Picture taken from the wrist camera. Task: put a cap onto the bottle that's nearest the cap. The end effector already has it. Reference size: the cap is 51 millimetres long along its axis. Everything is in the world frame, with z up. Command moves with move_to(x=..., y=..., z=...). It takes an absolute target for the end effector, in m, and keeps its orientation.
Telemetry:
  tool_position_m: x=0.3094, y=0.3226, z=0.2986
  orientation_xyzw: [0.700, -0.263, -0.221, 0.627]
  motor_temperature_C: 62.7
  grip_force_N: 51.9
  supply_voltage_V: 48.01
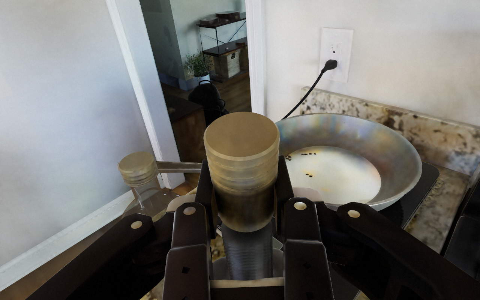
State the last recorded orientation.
[0.700, -0.263, -0.221, 0.627]

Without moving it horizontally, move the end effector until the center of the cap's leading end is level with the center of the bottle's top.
move_to(x=0.3094, y=0.3226, z=0.2839)
